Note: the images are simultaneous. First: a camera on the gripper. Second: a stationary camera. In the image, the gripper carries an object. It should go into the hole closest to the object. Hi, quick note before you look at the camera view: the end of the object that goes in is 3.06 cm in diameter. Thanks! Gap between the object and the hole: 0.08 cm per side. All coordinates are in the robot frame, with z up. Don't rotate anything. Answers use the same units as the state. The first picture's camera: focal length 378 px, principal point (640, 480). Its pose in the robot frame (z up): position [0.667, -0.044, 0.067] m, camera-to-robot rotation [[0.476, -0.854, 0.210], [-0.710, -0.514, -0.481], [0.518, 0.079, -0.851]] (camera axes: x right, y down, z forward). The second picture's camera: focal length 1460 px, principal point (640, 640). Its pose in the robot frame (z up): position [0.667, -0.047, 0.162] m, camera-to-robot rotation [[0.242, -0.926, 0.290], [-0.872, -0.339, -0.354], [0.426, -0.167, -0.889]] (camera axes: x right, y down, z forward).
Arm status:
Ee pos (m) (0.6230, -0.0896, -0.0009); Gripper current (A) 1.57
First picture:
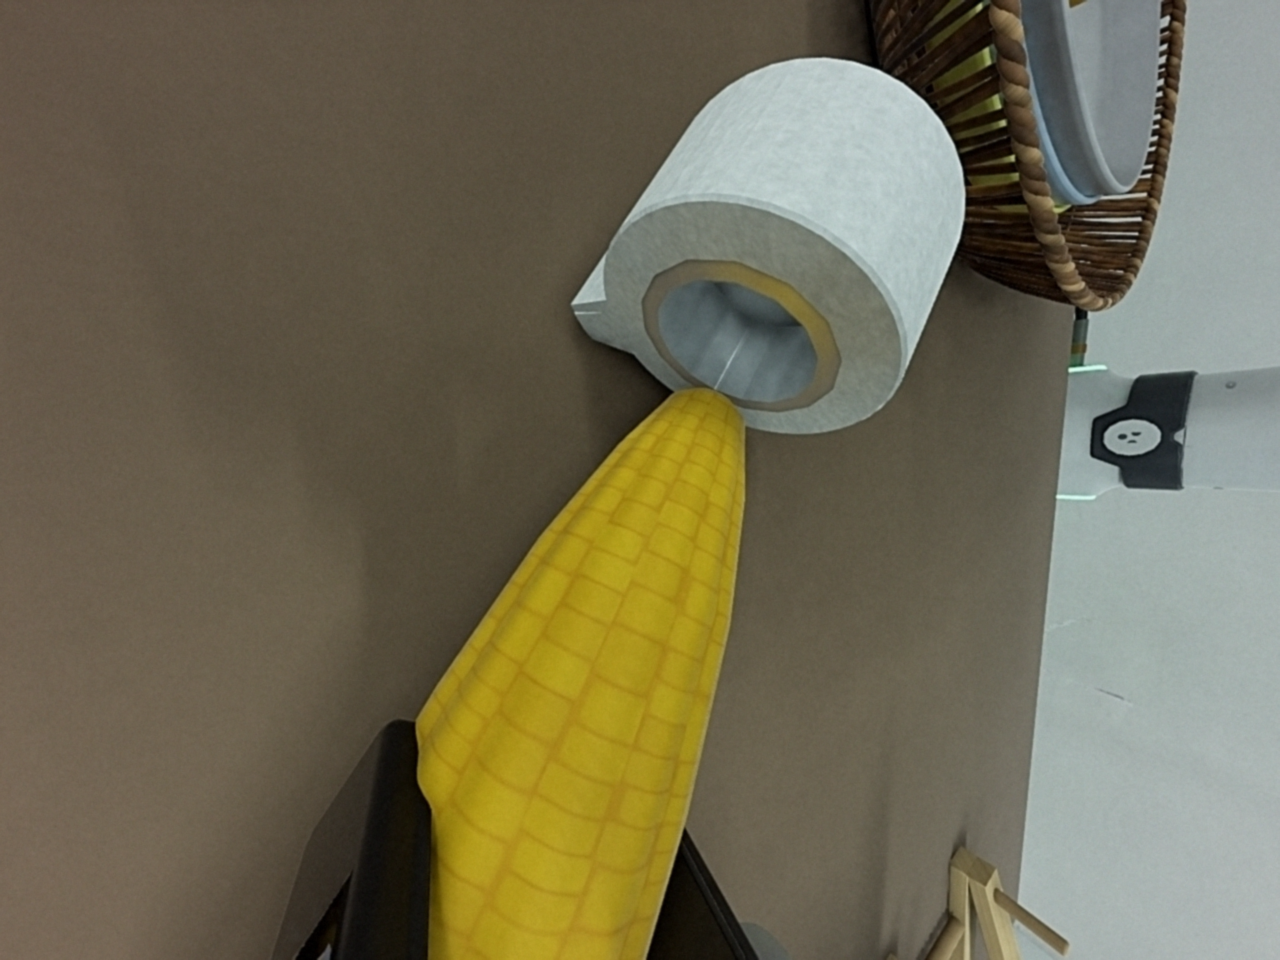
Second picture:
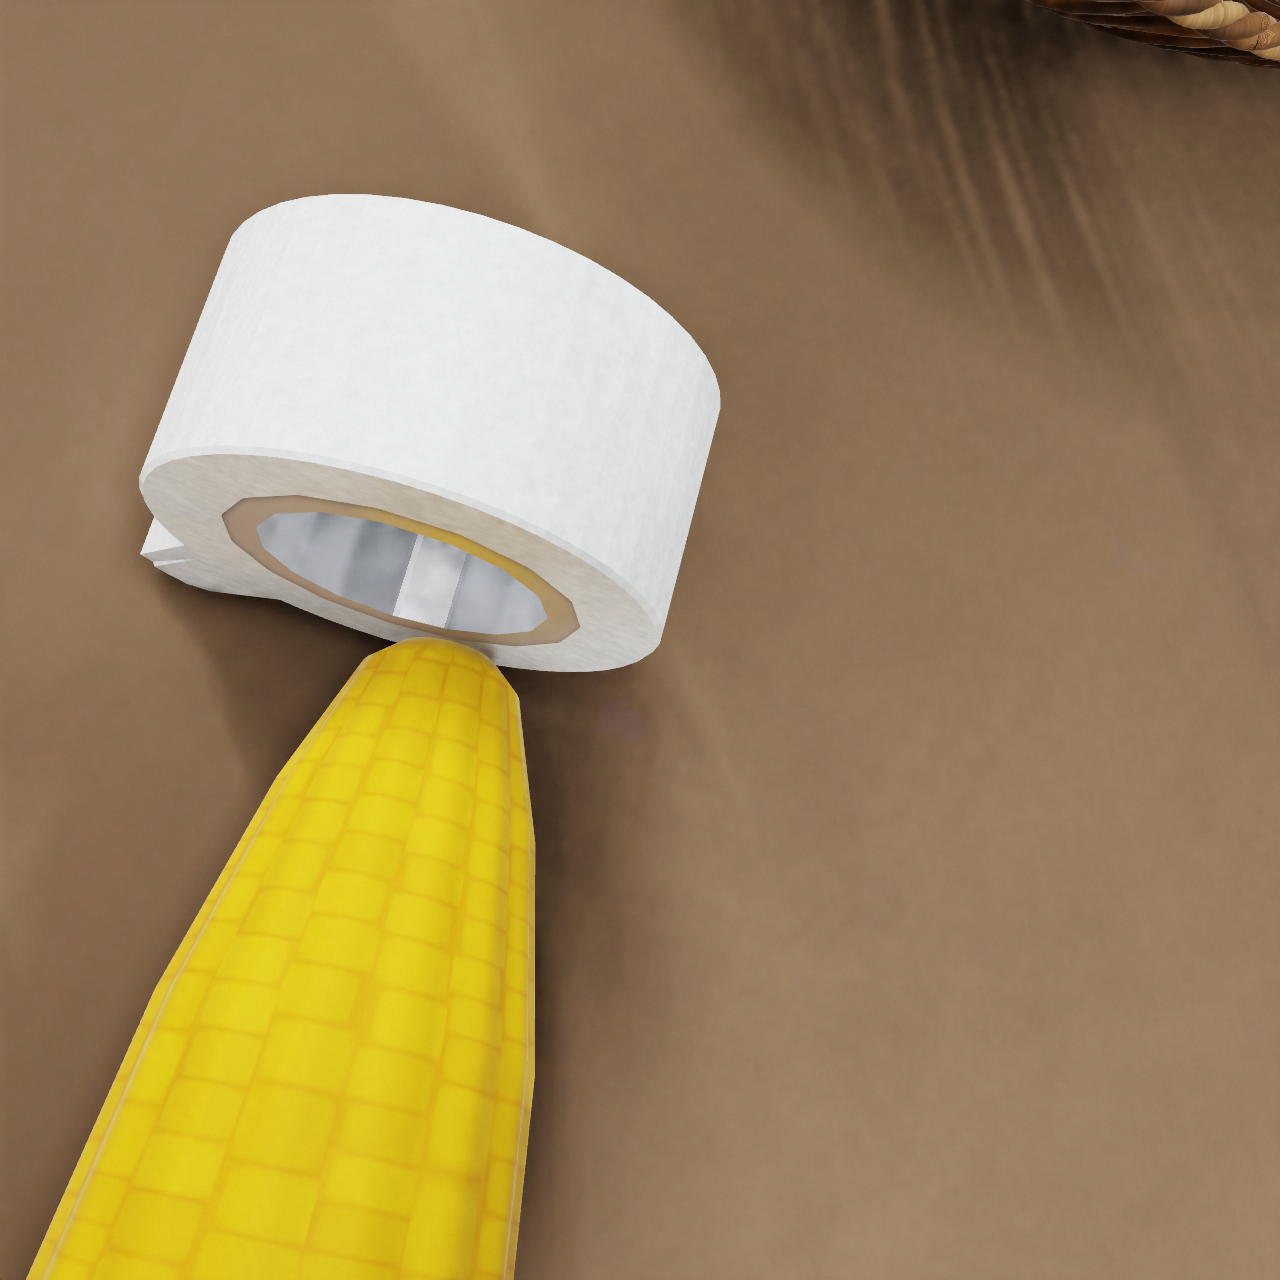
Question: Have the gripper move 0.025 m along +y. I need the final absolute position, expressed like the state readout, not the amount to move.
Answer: (0.6230, -0.0646, -0.0009)
